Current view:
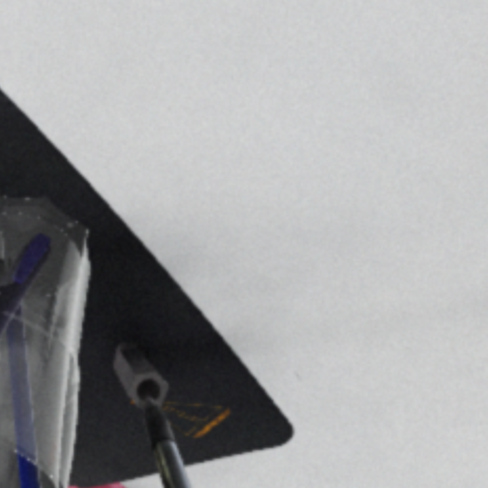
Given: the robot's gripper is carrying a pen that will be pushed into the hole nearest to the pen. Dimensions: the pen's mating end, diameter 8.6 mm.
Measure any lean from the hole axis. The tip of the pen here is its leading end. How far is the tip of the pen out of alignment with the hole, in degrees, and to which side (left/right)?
4 degrees, right

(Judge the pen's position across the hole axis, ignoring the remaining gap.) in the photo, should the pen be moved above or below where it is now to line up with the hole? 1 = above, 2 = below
1
